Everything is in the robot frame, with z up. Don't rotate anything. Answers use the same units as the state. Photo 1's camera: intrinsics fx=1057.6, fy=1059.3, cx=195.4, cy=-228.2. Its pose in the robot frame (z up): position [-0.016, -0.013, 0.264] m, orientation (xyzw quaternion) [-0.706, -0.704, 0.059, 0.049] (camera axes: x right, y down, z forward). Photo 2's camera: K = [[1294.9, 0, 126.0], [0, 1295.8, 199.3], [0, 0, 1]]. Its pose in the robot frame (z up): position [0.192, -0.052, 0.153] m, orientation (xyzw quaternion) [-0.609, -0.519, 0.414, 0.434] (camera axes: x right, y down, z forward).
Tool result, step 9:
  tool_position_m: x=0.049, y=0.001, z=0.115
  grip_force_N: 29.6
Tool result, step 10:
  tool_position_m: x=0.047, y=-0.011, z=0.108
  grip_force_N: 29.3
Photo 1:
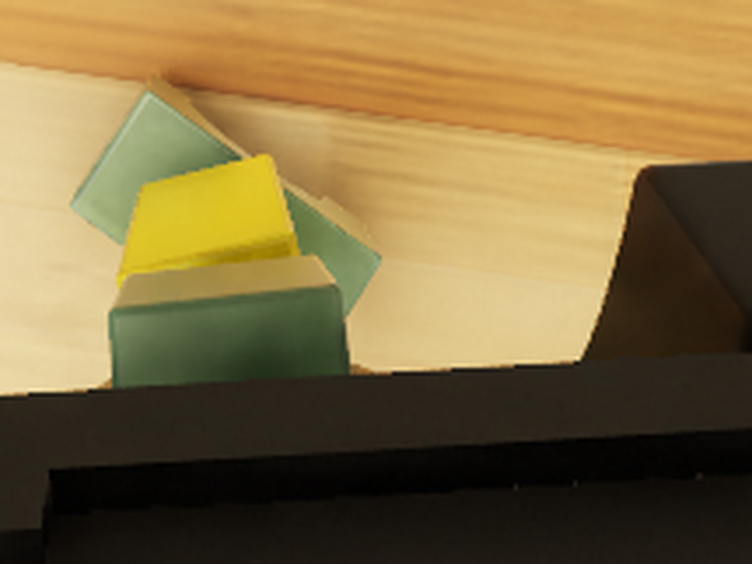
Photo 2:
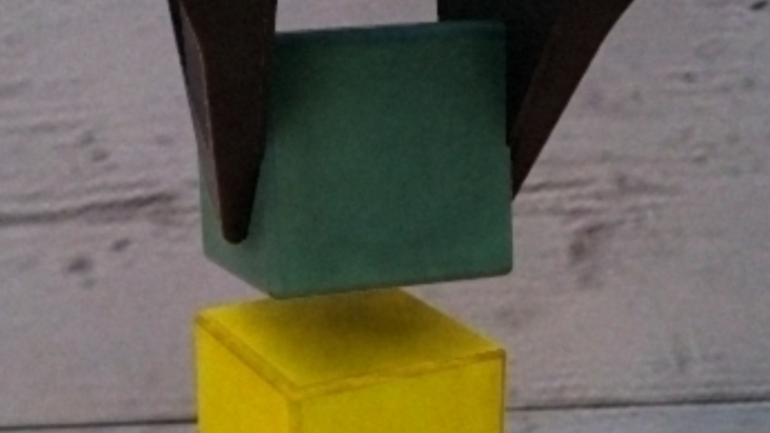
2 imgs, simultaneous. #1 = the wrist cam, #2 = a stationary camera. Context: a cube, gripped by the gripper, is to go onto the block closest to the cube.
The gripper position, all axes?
x=0.047, y=-0.011, z=0.108
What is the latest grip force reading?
29.3 N
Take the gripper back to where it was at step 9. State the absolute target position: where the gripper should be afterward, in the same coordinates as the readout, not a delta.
x=0.049, y=0.001, z=0.115
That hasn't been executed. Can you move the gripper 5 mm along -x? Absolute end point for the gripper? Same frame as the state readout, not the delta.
x=0.042, y=-0.011, z=0.108
